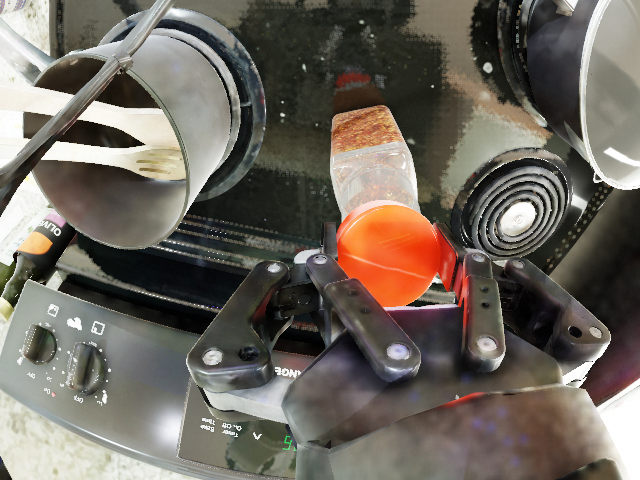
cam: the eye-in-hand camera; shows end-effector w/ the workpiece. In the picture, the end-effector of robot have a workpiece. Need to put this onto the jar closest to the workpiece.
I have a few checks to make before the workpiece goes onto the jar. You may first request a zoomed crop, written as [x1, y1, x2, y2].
[300, 110, 500, 310]
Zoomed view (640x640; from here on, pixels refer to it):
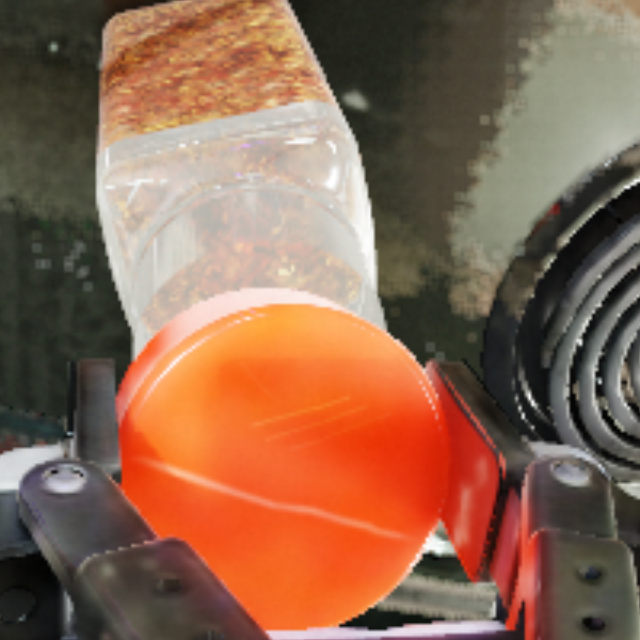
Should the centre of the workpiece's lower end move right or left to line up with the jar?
right
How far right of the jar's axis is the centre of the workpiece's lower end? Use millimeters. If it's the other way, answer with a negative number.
-2.0
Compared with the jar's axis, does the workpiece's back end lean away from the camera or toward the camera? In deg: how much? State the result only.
toward, 25.8 degrees
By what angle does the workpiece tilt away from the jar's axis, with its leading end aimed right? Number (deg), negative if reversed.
-7.5
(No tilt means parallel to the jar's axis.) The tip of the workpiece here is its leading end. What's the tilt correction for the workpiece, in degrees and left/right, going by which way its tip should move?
7.5° right
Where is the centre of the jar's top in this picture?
(261, 351)
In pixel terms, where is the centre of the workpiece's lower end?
(265, 444)
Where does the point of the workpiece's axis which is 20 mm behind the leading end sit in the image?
(286, 479)
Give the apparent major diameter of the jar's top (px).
255 px
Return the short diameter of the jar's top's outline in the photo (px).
202 px
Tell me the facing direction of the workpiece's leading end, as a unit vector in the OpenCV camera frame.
[0.03, -0.25, 0.97]
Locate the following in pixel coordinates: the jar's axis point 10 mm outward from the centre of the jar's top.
(266, 384)
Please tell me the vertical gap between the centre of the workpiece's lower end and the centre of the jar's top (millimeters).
26.0 mm
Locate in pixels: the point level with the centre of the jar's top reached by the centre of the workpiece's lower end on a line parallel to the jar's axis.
(251, 354)
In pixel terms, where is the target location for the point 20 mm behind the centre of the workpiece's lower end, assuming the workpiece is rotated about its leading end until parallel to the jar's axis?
(277, 528)
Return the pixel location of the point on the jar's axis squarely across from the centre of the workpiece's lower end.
(276, 441)
